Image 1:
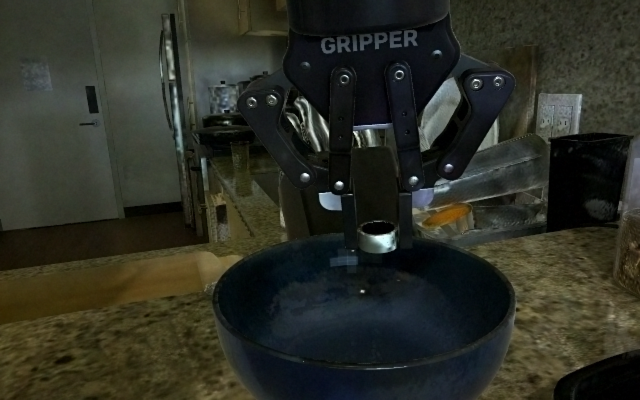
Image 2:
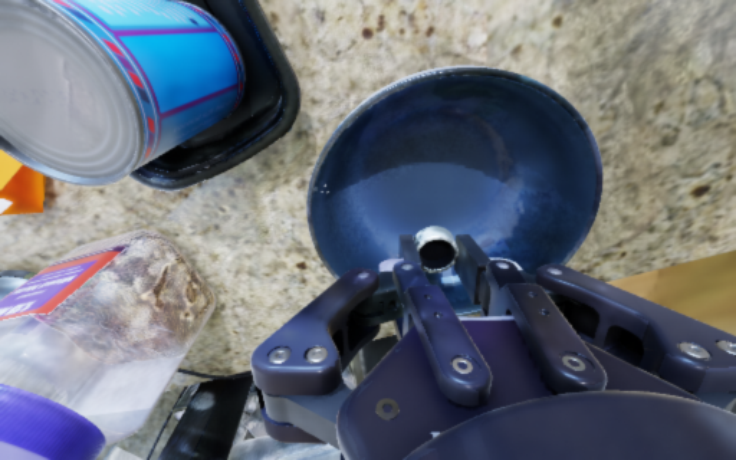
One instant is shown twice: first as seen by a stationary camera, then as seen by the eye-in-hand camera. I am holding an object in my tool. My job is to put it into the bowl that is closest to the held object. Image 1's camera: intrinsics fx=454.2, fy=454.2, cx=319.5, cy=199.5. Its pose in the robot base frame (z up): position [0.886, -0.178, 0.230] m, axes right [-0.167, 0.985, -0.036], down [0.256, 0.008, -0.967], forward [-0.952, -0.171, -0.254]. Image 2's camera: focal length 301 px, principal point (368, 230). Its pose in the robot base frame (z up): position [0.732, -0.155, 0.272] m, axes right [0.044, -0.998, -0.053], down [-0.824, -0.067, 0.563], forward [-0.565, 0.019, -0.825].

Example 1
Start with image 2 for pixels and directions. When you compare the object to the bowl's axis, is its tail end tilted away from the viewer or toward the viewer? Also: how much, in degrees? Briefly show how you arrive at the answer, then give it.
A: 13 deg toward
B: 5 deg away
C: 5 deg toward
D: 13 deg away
Leading end at (432, 244)
10 mm back along its center line: (436, 254)
If it were straight, that would be at (435, 255)
The difference has a component of 1.1 px toward the viewer
At about 1.45 px/mm, that's 1.1 / 1.45 = 0.8 mm
Its tail end leans asin(0.8 / 10) = 5° that way, so its leading end points away from the viewer
Answer: C
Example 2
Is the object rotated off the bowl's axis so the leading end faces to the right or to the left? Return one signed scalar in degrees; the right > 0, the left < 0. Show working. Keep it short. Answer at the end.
Leading end at (432, 244)
10 mm back along its center line: (436, 254)
If it were straight, that would be at (435, 255)
The difference has a component of 1.3 px to the right
At about 1.9 px/mm, that's 1.3 / 1.9 = 0.7 mm
Its tail end leans asin(0.7 / 10) = 4° that way, so its leading end points to the left
Answer: -4
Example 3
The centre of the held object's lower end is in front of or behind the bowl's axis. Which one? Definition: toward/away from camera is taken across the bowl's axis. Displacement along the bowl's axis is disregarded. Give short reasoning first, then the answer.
Image 2: leading end at (432, 244), bowl at (446, 226)
Image 1: leading end at (378, 244), bowl at (359, 278)
Let g be the gap along the axis, d the offset away from image 2's camera, and s the offset to the right in image 2
s ≈ -10.1 mm
In image 2 it looks 7.7 mm out along the axis: 0.58 g + 0.82 d + 0.04 s = 7.7
In image 1 it looks 19.7 mm out along the axis: 0.91 g + 0.4 d - 0.12 s = 19.7
Solving: g = 23.2 mm, d = -6.5 mm
Answer: in front
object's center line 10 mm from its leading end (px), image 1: (377, 229)
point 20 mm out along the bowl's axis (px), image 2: (451, 245)
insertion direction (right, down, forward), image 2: [0.05, -0.56, 0.82]
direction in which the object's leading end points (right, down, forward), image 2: [0.01, -0.49, 0.87]
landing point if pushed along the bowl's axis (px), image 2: (428, 222)
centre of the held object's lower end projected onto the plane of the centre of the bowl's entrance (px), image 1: (378, 280)
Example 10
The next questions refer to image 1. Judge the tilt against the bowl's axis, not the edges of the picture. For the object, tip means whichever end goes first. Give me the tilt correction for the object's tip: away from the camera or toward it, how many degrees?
Toward the camera, 5°
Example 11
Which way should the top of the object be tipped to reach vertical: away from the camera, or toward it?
away
